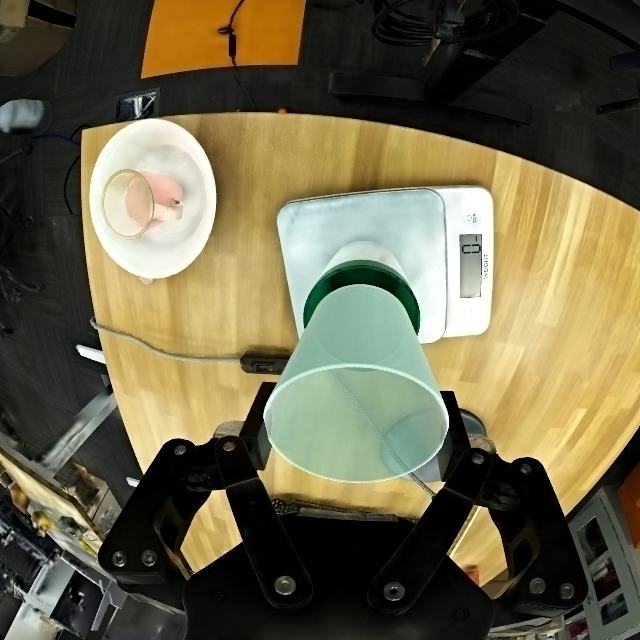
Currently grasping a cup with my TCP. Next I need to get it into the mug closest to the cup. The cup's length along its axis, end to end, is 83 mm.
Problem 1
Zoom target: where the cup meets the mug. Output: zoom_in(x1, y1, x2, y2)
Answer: zoom_in(220, 220, 530, 530)
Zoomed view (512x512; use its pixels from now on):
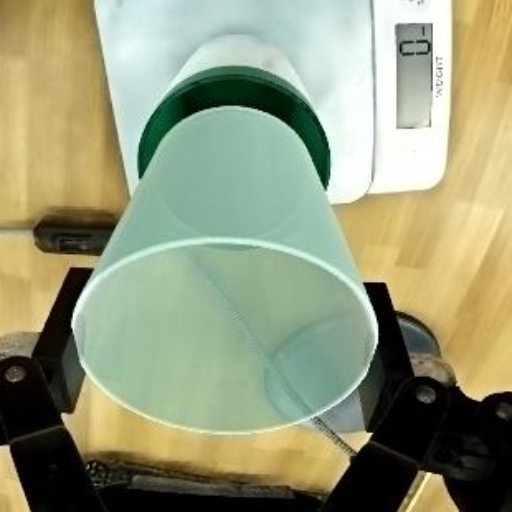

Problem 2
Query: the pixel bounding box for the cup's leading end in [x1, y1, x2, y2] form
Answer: [153, 104, 311, 239]

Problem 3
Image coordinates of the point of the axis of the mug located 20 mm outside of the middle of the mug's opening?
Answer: (232, 195)

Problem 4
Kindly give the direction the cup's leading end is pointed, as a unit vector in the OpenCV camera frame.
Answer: [0.13, -0.52, 0.85]

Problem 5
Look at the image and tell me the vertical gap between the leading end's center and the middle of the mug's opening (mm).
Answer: 8 mm

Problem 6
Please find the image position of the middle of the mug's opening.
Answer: (233, 170)

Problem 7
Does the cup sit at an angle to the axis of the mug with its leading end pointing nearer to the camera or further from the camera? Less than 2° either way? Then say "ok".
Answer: nearer

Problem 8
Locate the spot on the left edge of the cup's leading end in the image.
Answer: (152, 172)

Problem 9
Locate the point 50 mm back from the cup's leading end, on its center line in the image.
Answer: (227, 270)

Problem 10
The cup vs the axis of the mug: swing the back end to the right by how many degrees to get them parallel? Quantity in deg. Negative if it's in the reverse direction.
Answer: -1

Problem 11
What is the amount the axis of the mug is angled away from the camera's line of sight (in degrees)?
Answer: 26°
